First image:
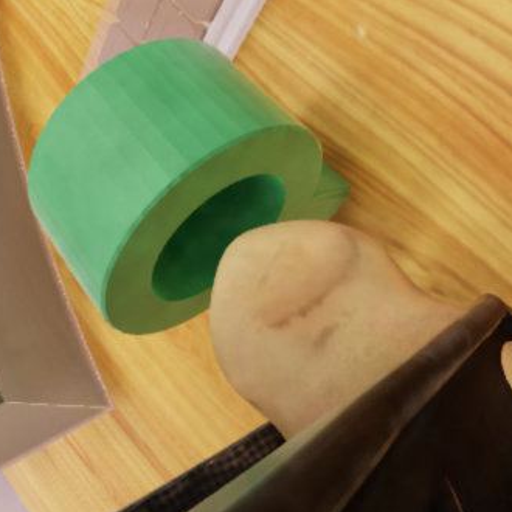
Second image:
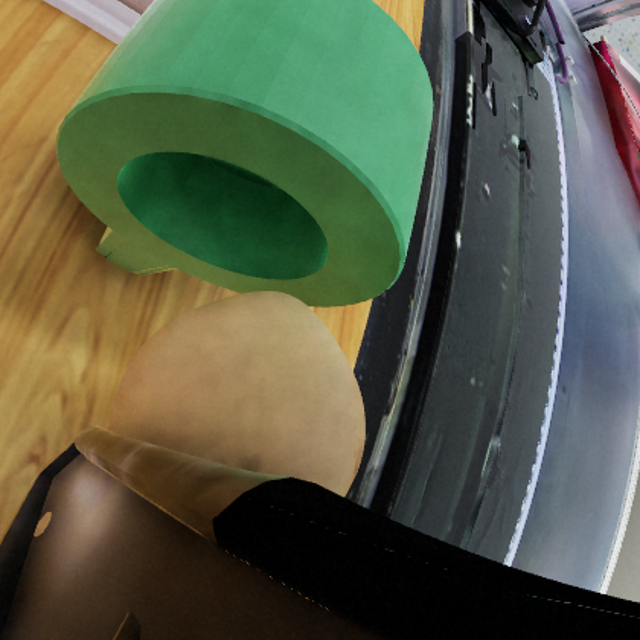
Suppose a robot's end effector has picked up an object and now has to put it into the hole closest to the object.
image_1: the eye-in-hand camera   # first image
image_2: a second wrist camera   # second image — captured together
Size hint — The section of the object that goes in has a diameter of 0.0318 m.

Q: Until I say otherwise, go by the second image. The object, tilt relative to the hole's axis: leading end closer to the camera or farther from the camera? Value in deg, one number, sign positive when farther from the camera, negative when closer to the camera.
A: -1
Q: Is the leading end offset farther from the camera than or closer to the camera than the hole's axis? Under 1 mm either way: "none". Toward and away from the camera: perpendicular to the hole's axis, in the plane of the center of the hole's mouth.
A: Closer
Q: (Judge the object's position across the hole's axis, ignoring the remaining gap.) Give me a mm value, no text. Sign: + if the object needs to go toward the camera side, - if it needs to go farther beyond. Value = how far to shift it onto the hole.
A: -2.9
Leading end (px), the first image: (235, 243)
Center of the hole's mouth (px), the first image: (221, 240)
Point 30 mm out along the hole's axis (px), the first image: (328, 356)
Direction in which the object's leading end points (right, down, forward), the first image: [-0.71, -0.67, 0.22]
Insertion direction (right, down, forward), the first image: [-0.70, -0.68, 0.23]
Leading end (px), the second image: (287, 297)
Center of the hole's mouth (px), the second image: (219, 224)
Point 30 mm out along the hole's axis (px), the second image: (137, 419)
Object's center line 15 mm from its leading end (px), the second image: (248, 402)
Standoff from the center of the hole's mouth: 7.8 mm
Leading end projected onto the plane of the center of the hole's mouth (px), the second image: (304, 248)
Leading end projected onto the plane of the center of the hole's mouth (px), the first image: (207, 212)
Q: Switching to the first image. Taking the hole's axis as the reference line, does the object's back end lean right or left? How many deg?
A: 1° right
